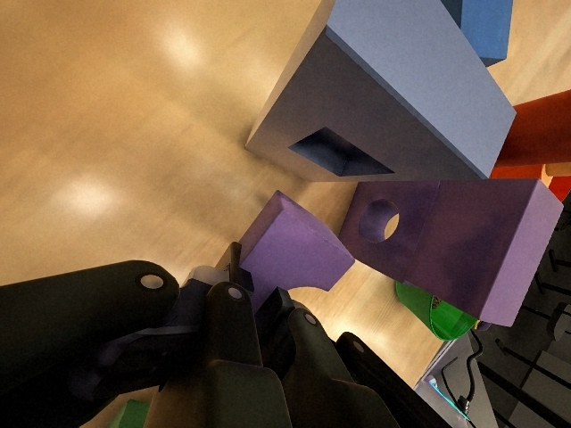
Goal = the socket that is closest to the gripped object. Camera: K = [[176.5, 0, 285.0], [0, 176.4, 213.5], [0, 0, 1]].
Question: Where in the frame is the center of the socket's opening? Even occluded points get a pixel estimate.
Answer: [334, 158]
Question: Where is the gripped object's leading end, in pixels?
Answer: [311, 218]
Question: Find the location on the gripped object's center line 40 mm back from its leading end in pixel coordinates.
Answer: [263, 278]
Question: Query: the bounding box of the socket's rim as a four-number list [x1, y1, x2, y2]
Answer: [287, 126, 396, 176]
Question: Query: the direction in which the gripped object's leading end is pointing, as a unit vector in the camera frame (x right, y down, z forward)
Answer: [0.60, -0.78, -0.19]
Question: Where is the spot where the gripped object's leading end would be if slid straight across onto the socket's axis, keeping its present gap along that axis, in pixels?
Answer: [310, 218]
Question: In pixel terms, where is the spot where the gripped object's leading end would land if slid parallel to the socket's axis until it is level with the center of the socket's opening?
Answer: [336, 156]
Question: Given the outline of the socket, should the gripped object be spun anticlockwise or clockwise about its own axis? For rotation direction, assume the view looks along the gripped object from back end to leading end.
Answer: clockwise
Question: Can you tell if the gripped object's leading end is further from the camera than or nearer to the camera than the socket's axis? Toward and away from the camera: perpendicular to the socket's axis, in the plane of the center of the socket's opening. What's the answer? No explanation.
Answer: nearer
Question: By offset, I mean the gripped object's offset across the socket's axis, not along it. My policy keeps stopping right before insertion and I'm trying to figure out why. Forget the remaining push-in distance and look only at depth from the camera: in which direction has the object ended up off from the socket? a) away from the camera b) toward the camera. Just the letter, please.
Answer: b
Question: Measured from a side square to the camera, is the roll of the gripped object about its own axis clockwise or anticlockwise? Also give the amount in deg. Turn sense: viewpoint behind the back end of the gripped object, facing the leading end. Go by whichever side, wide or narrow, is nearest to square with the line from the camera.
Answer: clockwise, 23°
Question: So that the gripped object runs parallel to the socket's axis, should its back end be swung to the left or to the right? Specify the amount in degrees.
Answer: right, 17°
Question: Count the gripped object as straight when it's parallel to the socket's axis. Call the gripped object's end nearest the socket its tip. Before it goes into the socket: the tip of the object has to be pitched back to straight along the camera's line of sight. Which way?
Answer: Away from the lens
